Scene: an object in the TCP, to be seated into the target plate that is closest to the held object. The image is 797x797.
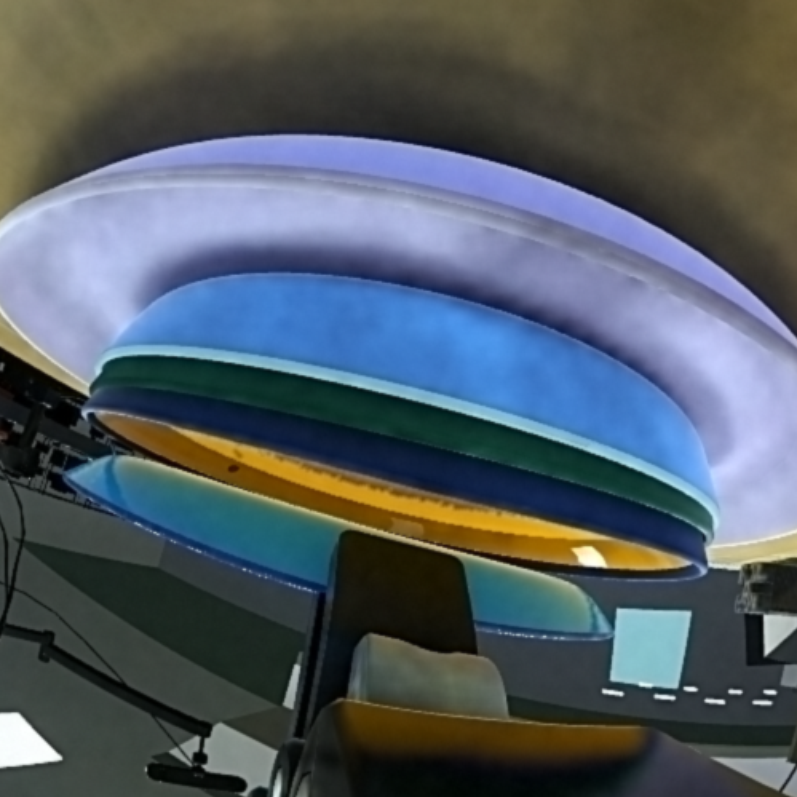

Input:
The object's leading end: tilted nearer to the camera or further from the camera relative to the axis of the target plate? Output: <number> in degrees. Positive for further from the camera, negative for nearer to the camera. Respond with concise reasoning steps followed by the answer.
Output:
If it were straight, the object would be seen about 89° from end-on
It's seen about 88° from end-on
Its tail end leans 89 - 88 = 1° nearer to the camera, so its leading end points further from the camera
=> 1
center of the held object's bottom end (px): [347, 530]
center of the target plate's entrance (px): [386, 523]
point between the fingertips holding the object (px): [384, 569]
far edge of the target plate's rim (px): [377, 531]
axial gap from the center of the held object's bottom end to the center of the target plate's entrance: 5.0 mm
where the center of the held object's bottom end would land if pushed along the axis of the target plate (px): [351, 516]
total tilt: 1 deg
